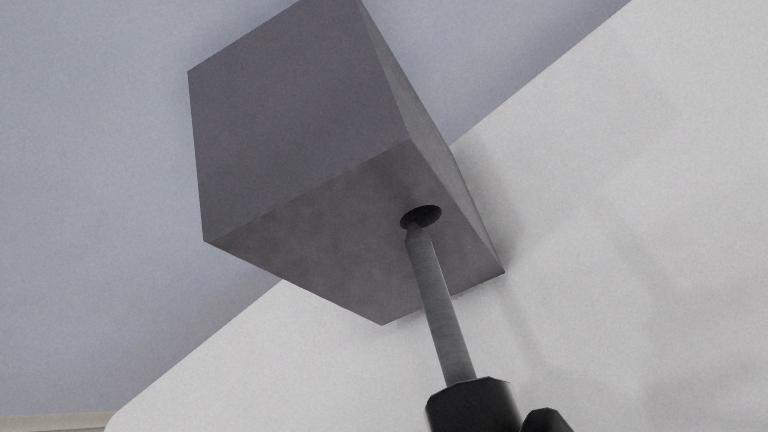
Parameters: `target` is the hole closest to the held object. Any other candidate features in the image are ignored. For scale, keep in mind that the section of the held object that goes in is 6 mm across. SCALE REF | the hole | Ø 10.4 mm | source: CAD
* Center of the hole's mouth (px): x=420, y=217
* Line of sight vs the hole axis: 61.2°

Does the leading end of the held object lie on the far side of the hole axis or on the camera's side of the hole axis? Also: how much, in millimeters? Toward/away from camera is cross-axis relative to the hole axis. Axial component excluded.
0.0 mm
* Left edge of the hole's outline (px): x=399, y=225
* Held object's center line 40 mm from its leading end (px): x=465, y=392
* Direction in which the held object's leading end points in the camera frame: [-0.21, -0.77, 0.60]
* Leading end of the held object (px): x=412, y=224
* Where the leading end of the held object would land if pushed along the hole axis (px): x=411, y=221
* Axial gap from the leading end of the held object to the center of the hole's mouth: 0.8 mm

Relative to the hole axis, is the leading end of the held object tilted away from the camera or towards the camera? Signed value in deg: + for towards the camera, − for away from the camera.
-6.7

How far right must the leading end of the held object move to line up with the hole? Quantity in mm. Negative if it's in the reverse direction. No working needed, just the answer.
2.4

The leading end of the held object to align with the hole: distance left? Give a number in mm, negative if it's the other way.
-2.4

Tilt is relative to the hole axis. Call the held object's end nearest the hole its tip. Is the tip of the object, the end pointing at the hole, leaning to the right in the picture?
Yes

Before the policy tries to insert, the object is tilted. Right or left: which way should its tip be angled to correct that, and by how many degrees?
Left, 1.6 degrees
